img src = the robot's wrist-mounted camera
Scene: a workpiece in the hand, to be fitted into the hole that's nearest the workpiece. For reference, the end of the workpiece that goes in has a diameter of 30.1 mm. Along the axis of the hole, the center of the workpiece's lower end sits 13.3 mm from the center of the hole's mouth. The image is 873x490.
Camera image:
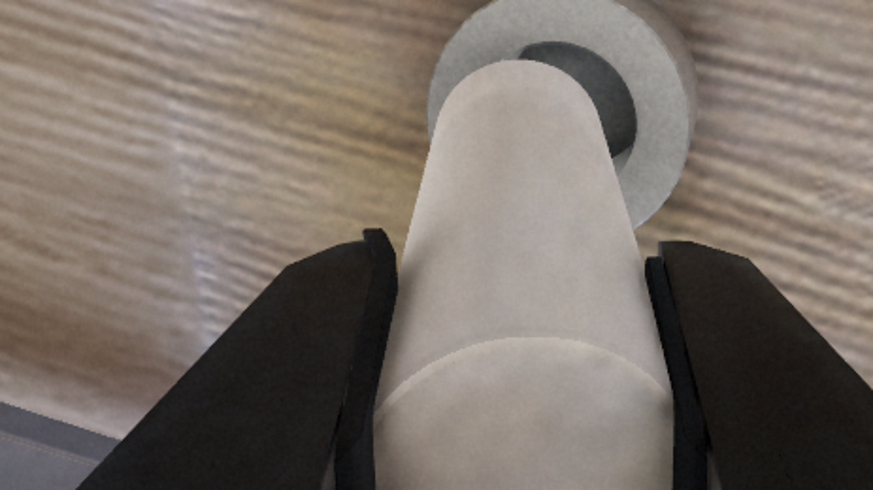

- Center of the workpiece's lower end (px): x=519, y=139
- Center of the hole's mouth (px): x=555, y=122
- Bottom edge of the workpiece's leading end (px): x=520, y=216
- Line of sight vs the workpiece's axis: 19 degrees
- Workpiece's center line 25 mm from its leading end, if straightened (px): x=479, y=179
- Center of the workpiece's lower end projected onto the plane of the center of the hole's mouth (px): x=535, y=122

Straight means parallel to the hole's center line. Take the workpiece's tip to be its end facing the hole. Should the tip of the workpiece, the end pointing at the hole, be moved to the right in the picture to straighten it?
Yes

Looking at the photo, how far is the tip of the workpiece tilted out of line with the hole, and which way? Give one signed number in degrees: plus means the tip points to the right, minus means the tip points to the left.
-14°

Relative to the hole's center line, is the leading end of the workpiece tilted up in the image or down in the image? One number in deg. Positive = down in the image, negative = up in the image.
-5

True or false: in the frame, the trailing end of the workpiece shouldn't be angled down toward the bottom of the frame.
True

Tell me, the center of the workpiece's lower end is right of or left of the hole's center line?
Left
